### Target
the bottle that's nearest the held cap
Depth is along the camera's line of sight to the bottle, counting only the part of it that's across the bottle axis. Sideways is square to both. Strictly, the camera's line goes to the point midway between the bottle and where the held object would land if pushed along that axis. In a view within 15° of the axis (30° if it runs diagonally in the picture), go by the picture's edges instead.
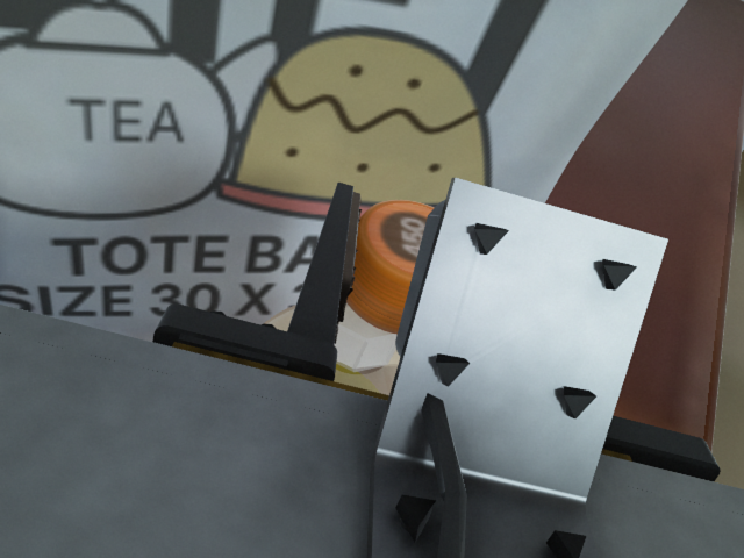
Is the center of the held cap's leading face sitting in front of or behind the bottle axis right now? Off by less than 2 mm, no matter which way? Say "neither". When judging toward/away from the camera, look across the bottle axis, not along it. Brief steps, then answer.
Leading end at (396, 289), bottle at (368, 301)
Gap along the axis ≈ 6.2 mm
Pushed straight on, it lands at (390, 302)
Its miss has a component of 8.0 px away from the viewer
Scale that way ≈ 2.92 px/mm
Offset = 8.0 / 2.92 = 2.7 mm
=> Behind
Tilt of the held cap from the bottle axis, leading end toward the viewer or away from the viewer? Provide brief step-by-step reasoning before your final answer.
If it were straight, the held cap would be seen about 40° from end-on
It's seen about 46° from end-on
Its rear end leans 46 - 40 = 6° away from the viewer, so its leading end points toward the viewer
=> Toward
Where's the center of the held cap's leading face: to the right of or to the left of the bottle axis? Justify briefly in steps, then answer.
Leading end at (396, 289), bottle at (368, 301)
Gap along the axis ≈ 6.2 mm
Pushed straight on, it lands at (390, 302)
Its miss has a component of 20.2 px to the right
Scale that way ≈ 3.73 px/mm
Offset = 20.2 / 3.73 = 5.4 mm
=> Right
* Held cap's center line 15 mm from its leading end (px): (414, 249)
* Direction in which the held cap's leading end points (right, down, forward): [-0.27, 0.67, 0.69]
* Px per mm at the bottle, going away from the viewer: 2.9
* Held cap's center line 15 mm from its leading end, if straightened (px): (413, 253)
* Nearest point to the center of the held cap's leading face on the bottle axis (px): (374, 287)
